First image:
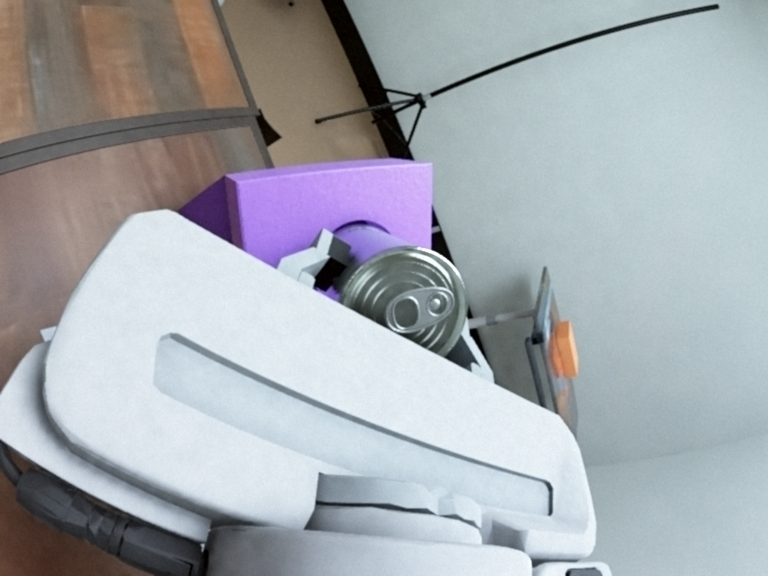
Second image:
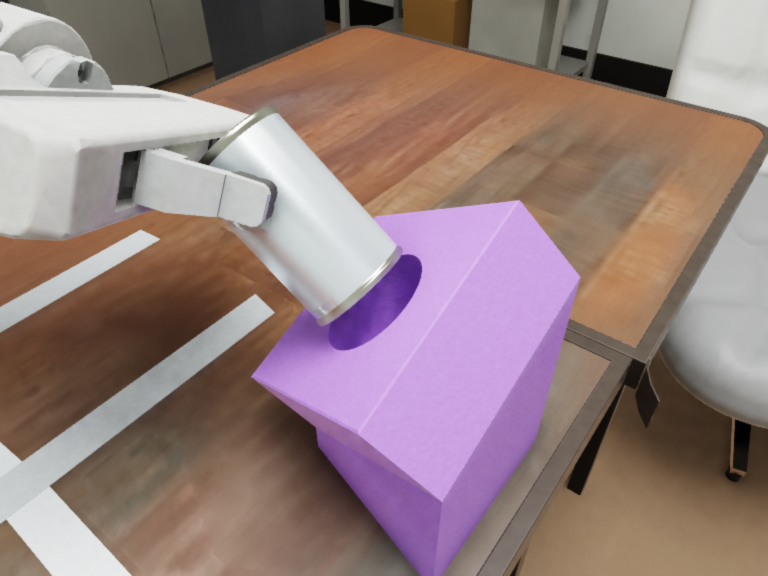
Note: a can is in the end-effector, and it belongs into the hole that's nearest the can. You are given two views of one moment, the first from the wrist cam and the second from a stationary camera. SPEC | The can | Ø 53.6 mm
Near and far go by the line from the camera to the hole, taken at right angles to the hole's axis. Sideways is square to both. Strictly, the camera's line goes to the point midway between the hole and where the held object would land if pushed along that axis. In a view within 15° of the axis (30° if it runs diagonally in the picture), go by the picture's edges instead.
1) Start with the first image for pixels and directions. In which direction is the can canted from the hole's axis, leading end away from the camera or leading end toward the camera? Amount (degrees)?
16° away
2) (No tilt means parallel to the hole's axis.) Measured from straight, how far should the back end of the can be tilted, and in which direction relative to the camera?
16°, away from the camera
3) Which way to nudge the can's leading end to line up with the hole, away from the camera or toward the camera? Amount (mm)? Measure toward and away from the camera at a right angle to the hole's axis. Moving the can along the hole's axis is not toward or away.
3 mm away
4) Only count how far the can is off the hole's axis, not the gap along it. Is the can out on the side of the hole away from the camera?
No
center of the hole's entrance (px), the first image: (357, 266)
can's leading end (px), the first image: (360, 269)
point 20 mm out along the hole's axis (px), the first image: (373, 276)
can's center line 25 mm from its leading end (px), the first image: (369, 278)
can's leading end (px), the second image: (362, 287)
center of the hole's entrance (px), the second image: (373, 300)
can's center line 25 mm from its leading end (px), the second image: (326, 249)
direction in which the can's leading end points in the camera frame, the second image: [0.67, 0.73, 0.15]
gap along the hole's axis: 8 mm
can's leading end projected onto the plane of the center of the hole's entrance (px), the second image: (372, 298)
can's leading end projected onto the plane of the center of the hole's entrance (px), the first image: (354, 265)
